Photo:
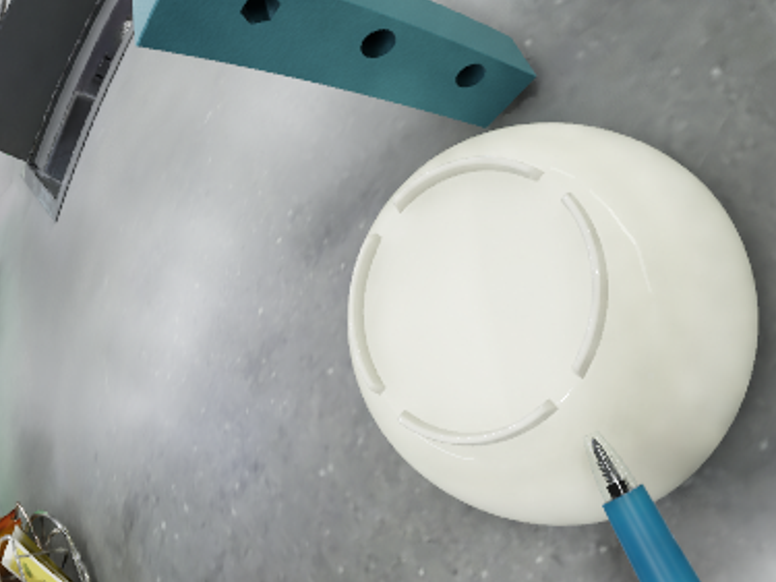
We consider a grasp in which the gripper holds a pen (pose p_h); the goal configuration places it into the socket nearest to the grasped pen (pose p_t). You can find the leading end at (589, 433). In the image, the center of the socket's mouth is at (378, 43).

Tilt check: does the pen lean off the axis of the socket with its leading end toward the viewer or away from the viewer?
Toward

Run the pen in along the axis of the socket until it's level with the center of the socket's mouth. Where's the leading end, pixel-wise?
(386, 44)

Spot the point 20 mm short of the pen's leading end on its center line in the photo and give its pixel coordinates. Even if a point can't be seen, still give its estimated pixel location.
(634, 516)

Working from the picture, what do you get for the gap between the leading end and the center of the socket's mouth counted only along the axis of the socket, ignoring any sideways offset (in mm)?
123.7

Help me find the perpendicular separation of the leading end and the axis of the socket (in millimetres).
2.7
